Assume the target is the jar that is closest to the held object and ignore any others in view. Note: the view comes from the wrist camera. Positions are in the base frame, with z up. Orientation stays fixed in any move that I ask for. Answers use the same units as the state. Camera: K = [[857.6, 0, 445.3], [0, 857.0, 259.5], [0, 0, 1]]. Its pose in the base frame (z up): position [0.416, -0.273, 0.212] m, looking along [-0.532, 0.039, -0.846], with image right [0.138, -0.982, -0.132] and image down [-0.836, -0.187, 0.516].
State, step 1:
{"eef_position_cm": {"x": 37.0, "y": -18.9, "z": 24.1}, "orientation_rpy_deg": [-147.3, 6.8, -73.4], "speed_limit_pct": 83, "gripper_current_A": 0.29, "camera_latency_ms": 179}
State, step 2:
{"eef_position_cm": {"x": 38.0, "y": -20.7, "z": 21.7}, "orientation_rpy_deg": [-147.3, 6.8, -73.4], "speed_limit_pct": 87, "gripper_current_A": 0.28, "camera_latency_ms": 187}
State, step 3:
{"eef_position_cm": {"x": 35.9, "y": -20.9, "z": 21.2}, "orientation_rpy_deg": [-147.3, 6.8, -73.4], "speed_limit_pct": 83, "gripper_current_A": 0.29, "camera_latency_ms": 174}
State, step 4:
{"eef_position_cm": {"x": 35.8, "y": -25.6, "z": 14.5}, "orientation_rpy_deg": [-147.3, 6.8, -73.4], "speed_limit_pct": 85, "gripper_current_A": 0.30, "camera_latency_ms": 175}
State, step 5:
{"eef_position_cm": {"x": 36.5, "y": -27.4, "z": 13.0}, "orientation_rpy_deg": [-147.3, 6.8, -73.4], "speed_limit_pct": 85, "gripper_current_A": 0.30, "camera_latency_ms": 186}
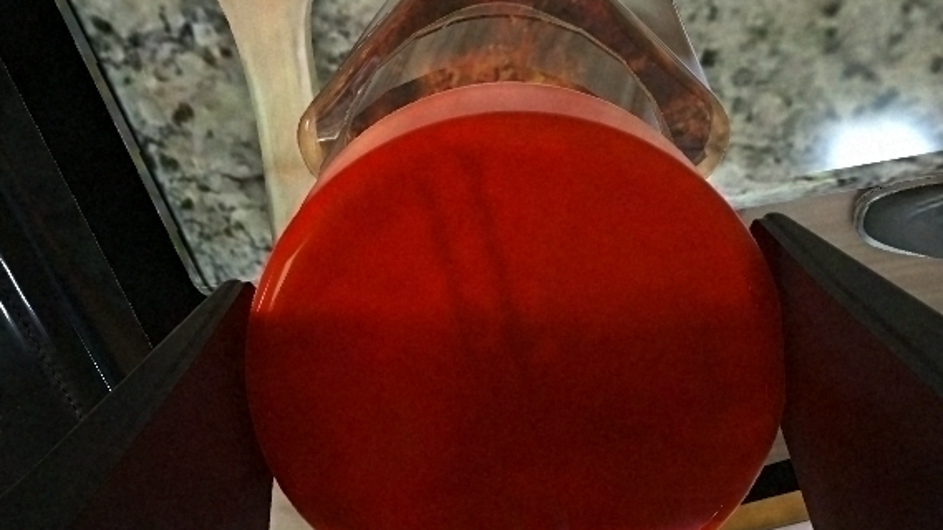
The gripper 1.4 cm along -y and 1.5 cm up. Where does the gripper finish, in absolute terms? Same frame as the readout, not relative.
{"x": 36.5, "y": -28.8, "z": 14.5}
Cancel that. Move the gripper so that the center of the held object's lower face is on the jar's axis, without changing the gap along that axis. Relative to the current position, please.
{"x": 0.1, "y": 0.3, "z": 0.0}
